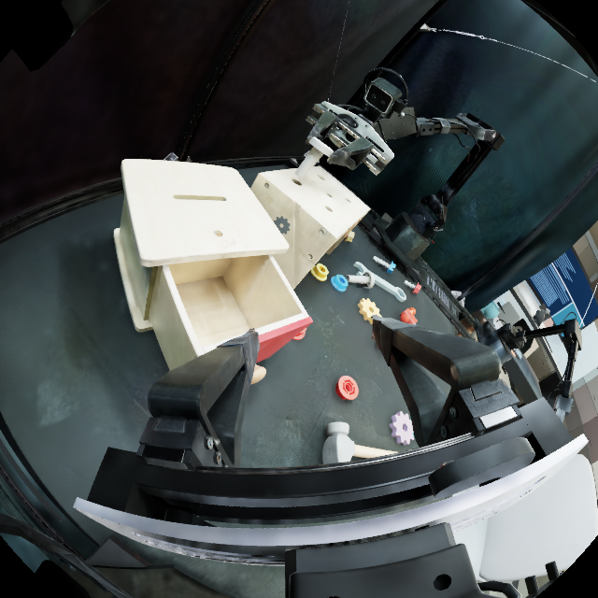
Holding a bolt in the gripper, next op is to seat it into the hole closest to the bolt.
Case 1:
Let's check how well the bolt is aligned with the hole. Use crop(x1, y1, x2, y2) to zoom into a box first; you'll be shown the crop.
crop(240, 130, 340, 230)
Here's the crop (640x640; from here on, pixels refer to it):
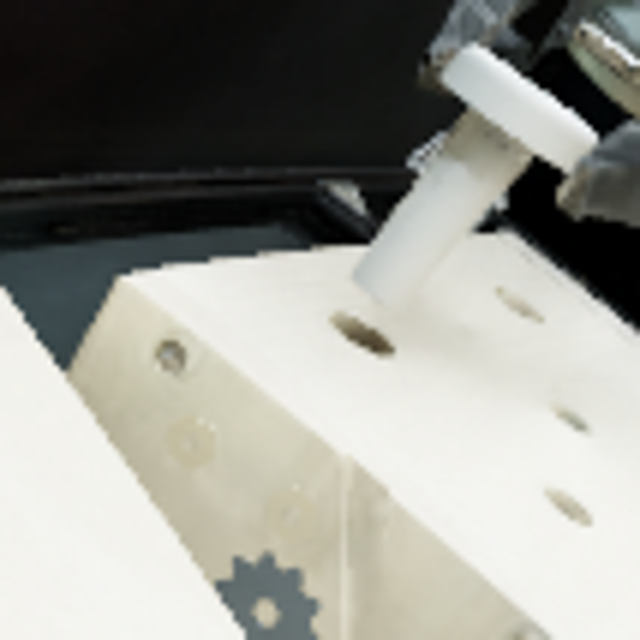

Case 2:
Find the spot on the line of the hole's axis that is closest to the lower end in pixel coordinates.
x=387, y=297

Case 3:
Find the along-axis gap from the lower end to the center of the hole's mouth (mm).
10

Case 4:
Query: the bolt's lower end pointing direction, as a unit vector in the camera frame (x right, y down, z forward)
[-0.58, 0.62, 0.53]

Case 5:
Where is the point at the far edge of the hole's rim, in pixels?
x=368, y=323

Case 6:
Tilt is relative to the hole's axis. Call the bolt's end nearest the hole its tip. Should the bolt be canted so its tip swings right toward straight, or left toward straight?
Right

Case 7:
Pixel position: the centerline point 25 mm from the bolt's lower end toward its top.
x=445, y=202

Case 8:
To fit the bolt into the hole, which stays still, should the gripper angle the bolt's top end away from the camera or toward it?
Angle the top end 7.0 degrees toward the camera.

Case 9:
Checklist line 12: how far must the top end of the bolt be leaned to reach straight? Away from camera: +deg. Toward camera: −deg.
-7.0°

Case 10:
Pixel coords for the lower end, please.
x=375, y=293

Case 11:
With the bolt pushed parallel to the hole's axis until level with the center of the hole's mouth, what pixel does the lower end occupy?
x=349, y=330

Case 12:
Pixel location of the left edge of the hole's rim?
x=330, y=313

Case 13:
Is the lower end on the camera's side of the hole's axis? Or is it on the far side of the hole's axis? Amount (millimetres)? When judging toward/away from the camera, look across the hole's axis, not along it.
Unclear from this view: probably between 8 mm to the camera's side and 9 mm to the far side. I'd look again from closer, or from another side.

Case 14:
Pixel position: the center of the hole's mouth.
x=361, y=334
